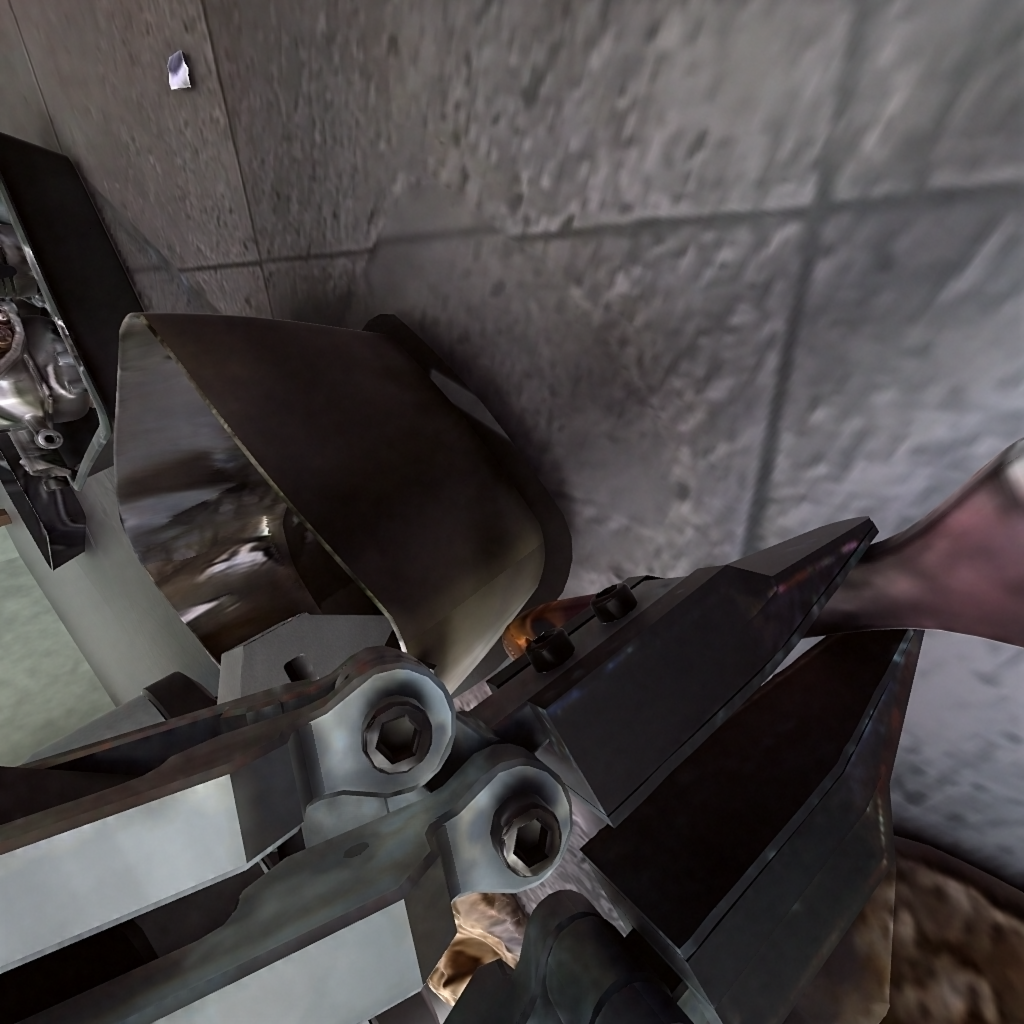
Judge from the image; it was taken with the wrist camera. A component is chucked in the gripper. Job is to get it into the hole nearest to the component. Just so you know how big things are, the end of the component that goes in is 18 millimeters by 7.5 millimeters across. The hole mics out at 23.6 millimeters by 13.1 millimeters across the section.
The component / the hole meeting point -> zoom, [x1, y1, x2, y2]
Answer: [270, 400, 670, 800]
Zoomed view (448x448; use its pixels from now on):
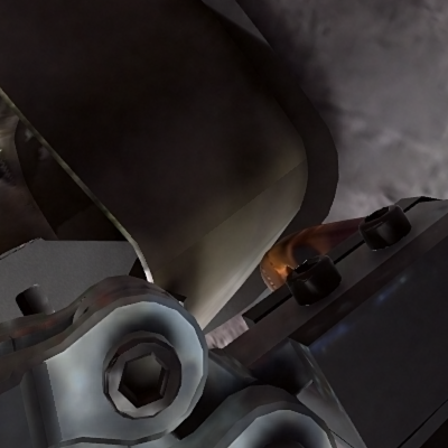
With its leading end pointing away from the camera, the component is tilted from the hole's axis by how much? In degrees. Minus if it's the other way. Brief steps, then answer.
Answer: If it were straight, the component would be seen about 41° from end-on
It's seen about 33° from end-on
Its tail end leans 41 - 33 = 8° nearer to the camera, so its leading end points further from the camera
=> 8
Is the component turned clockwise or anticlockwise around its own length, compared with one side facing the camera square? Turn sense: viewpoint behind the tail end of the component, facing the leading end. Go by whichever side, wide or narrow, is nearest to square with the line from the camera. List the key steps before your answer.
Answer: Across its leading end, its midline runs from (263, 260) to (278, 286)
Square to the camera, that would run from (269, 258) to (273, 289)
So it's rolled about 26° anticlockwise
=> Anticlockwise
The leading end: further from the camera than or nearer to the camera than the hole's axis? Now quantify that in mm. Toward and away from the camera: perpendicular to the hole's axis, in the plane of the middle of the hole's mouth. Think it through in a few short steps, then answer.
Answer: Leading end at (271, 273), hole at (37, 310)
Gap along the axis ≈ 172.7 mm
Pushed straight in, it lands at (44, 310)
Its miss has a component of 6.6 px further from the camera
Scale that way ≈ 2.14 px/mm
Offset = 6.6 / 2.14 = 3.1 mm
=> 3.1 mm further
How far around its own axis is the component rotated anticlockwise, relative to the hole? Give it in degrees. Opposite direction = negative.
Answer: 1
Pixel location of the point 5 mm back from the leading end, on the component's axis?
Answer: (282, 272)
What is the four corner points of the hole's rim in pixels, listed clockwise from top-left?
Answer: (13, 297), (38, 281), (61, 323), (37, 340)
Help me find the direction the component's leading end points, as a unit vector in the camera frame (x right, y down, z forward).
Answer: [-0.54, 0.30, 0.78]
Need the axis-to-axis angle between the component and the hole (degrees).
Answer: 7
